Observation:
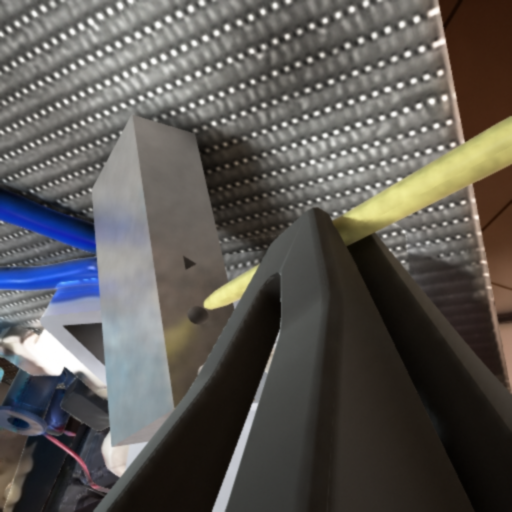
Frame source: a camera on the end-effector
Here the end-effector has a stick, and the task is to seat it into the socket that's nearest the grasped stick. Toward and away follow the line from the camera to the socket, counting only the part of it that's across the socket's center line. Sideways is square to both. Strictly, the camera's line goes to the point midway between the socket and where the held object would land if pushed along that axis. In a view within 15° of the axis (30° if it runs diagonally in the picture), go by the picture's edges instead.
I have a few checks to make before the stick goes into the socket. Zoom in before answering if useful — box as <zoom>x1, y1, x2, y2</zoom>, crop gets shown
<zoom>160, 220, 270, 330</zoom>
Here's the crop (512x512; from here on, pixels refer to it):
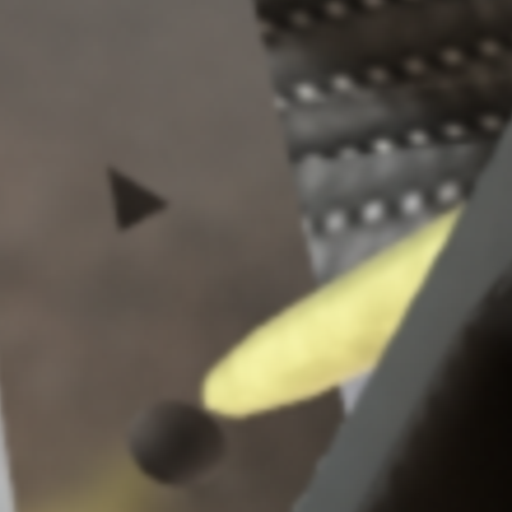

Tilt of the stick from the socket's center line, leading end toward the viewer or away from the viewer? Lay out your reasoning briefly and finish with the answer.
Leading end at [214, 400]
20 mm back along its center line: [368, 316]
If it were straight, that would be at [392, 245]
The difference has a component of 56.5 px toward the viewer
At about 13.14 px/mm, that's 56.5 / 13.14 = 4.3 mm
Its back end leans asin(4.3 / 20) = 12° that way, so its leading end points away from the viewer
=> away

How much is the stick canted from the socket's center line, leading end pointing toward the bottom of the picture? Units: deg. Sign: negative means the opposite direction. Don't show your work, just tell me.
-6

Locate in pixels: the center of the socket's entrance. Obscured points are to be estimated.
[177, 443]

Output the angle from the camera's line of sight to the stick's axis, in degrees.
28

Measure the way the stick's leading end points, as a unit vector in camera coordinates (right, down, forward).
[-0.50, 0.31, 0.81]

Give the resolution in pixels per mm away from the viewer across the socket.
12.9

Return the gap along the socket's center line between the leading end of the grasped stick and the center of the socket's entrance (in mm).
4.8

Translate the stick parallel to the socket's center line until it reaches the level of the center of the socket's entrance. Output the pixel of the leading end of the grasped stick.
[176, 433]

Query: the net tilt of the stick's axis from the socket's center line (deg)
14
